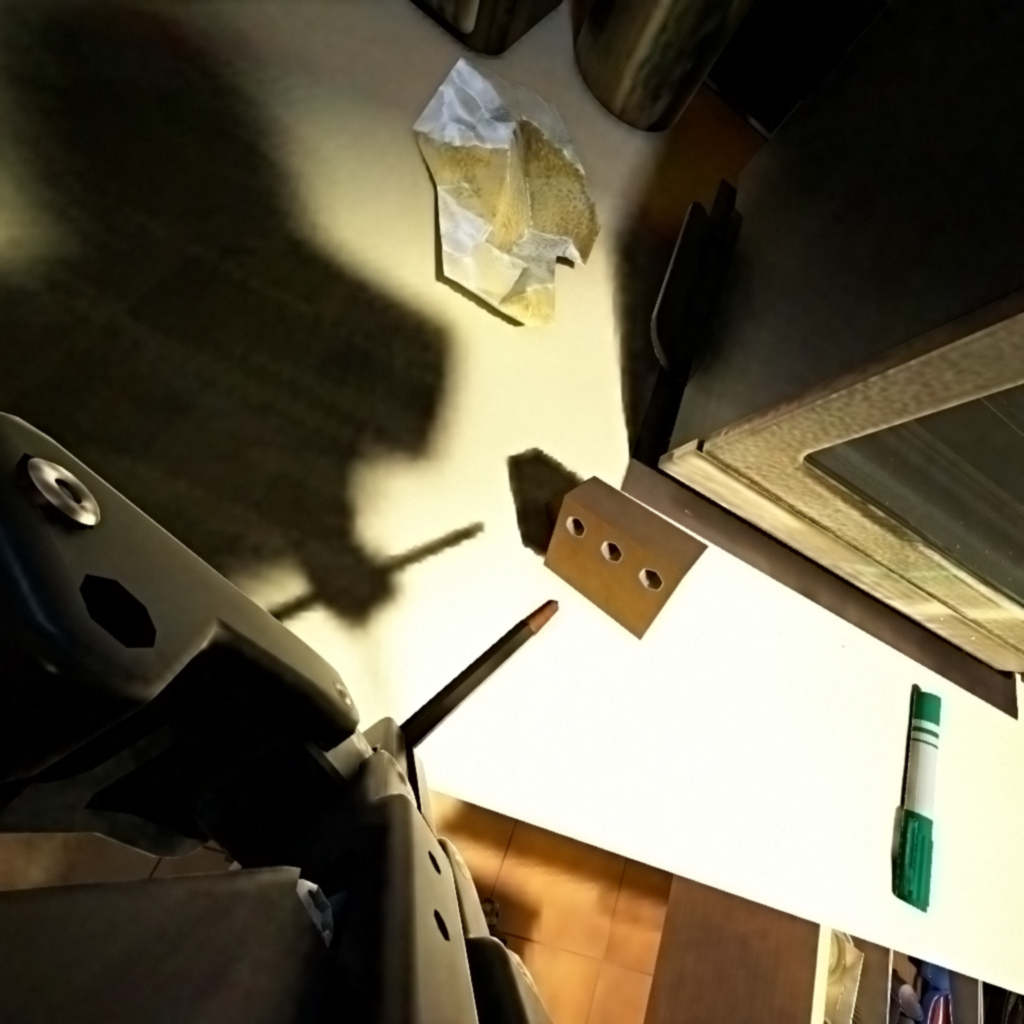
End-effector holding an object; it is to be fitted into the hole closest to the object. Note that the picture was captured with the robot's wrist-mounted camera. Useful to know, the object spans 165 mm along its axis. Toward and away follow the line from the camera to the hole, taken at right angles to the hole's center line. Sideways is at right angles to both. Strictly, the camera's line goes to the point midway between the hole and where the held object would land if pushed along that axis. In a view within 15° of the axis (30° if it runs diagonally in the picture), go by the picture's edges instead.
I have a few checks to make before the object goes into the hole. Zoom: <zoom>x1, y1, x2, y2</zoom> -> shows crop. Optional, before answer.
<zoom>510, 520, 650, 660</zoom>
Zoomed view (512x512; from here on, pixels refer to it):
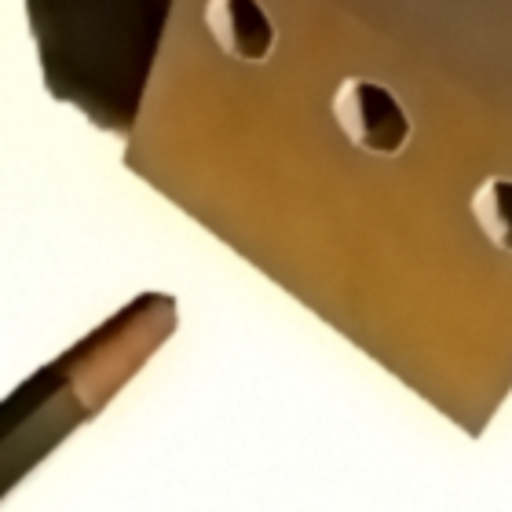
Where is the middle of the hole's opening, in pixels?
(371, 116)
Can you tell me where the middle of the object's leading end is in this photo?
(176, 296)
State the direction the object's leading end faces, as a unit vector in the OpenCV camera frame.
[0.68, -0.42, 0.60]
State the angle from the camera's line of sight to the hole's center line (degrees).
45 degrees
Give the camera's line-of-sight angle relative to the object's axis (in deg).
55 degrees
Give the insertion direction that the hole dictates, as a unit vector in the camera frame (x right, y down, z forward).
[0.67, -0.42, 0.61]
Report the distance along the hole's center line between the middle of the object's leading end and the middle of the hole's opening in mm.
34.6 mm
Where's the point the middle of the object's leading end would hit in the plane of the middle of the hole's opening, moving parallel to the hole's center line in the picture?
(353, 134)
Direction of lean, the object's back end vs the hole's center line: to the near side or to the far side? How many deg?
far side, 1 degree
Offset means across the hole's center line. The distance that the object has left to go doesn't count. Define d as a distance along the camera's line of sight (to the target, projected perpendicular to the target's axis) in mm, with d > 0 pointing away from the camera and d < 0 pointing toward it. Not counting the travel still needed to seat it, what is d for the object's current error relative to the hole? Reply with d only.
4.1
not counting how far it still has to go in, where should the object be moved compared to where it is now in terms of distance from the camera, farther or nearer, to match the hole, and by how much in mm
nearer, 4.1 mm
